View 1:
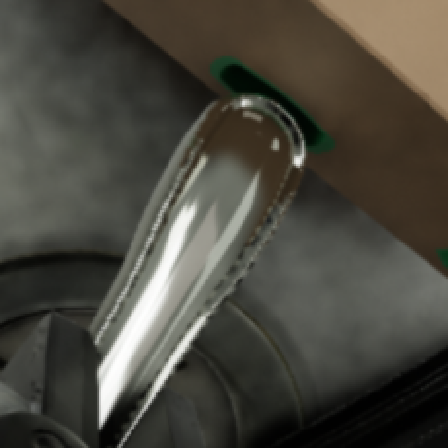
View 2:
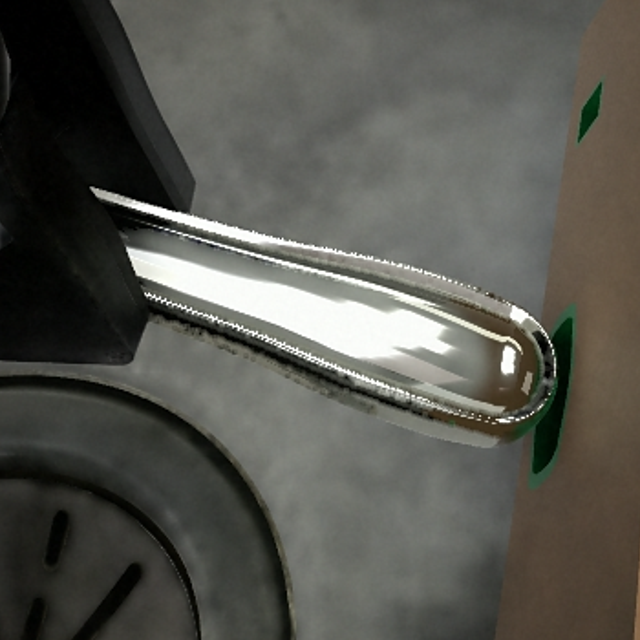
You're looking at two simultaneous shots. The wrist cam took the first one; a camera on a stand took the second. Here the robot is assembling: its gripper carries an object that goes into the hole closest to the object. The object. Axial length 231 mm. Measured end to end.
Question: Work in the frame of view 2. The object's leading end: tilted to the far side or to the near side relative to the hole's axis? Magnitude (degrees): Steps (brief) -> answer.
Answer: If it were straight, the object would be seen about 73° from end-on
It's seen about 70° from end-on
Its rear end leans 73 - 70 = 3° to the near side, so its leading end points to the far side
Answer: far side, 3°
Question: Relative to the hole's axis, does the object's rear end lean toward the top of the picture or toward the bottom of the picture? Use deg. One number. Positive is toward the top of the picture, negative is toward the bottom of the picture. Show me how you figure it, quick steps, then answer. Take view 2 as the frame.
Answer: Leading end at [550, 390]
30 mm back along its center line: [329, 318]
If it were straight, that would be at [327, 320]
The difference has a component of 2.6 px toward the top of the picture
At about 8.23 px/mm, that's 2.6 / 8.23 = 0.3 mm
Its rear end leans asin(0.3 / 30) = 1° that way, so its leading end points toward the bottom of the picture
Answer: 1
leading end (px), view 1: [273, 108]
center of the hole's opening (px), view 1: [272, 106]
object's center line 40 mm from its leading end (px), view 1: [157, 306]
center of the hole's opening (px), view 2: [552, 393]
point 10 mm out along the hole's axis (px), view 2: [481, 371]
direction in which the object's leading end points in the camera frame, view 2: [0.89, 0.32, 0.32]
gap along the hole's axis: 0.6 mm
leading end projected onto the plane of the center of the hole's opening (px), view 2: [554, 392]
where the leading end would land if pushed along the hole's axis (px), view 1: [274, 106]
